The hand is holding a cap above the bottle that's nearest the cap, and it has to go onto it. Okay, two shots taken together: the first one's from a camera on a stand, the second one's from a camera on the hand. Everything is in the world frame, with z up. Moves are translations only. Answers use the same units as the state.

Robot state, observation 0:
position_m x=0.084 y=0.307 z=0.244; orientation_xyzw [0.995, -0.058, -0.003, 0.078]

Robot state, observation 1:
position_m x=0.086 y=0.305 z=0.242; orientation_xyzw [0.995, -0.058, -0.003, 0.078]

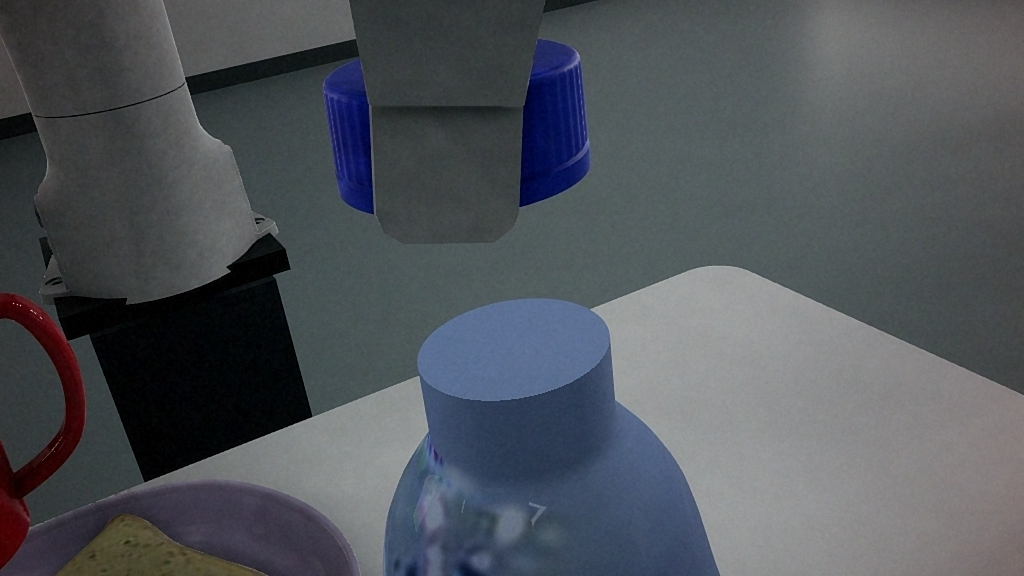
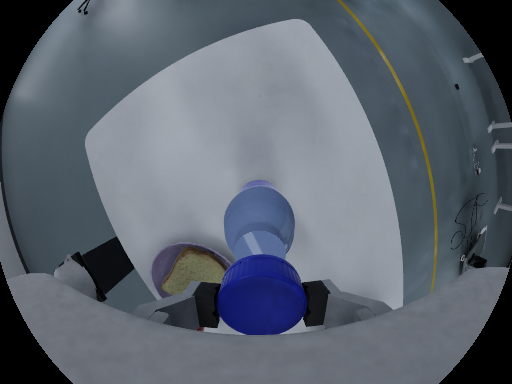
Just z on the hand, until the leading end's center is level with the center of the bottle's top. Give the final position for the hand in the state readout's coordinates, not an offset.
x=0.086 y=0.305 z=0.210
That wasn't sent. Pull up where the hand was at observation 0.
x=0.084 y=0.307 z=0.244
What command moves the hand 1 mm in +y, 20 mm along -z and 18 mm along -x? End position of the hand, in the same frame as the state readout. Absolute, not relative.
x=0.068 y=0.306 z=0.222
